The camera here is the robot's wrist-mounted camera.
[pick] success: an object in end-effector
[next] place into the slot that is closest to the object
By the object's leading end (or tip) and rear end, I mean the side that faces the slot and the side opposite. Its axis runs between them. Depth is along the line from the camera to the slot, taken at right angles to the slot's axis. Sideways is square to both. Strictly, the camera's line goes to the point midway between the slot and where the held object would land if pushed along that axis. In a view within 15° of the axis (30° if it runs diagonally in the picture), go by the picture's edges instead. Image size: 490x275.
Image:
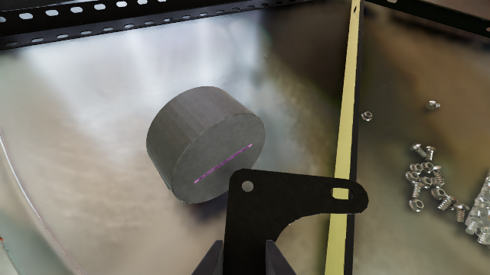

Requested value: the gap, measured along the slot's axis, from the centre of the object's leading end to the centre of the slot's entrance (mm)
9 mm
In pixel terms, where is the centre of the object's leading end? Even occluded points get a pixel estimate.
[234, 171]
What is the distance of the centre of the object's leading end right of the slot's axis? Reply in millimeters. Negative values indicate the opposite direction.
0
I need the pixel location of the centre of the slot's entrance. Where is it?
[224, 162]
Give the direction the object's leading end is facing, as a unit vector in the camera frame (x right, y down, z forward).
[-0.65, -0.64, 0.40]
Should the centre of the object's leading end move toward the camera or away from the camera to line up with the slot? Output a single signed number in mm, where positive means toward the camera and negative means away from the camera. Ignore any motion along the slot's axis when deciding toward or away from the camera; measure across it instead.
0
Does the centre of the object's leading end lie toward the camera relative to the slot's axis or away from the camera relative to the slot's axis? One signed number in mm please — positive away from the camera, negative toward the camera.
0
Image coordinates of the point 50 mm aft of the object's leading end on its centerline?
[300, 245]
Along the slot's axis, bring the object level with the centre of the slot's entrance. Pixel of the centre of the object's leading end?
[225, 161]
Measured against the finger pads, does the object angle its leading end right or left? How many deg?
Left, 41°
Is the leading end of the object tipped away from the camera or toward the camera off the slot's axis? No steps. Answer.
Toward
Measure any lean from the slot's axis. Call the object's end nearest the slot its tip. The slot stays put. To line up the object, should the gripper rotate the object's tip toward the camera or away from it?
Rotate the tip 9° away from the camera.
